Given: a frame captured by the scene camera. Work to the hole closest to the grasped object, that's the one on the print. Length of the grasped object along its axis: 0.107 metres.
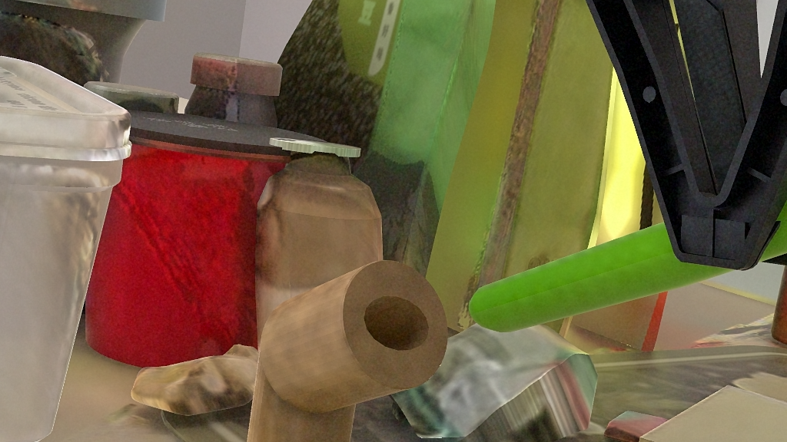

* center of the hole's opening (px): (397, 323)
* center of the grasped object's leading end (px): (487, 311)
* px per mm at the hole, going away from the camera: 3.4
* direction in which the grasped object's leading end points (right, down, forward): [-0.66, 0.28, 0.70]
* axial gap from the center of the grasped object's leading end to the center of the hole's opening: 24 mm
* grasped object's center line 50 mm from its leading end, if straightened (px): (665, 251)
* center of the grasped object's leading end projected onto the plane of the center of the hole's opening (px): (420, 334)
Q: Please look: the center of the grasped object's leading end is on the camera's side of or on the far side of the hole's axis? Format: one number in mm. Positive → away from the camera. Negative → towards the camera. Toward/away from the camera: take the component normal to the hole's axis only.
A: 6
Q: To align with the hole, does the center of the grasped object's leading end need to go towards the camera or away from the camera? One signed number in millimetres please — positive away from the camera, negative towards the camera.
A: -6
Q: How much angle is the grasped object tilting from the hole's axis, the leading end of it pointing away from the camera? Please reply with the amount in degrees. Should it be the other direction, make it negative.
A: -5
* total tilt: 6°
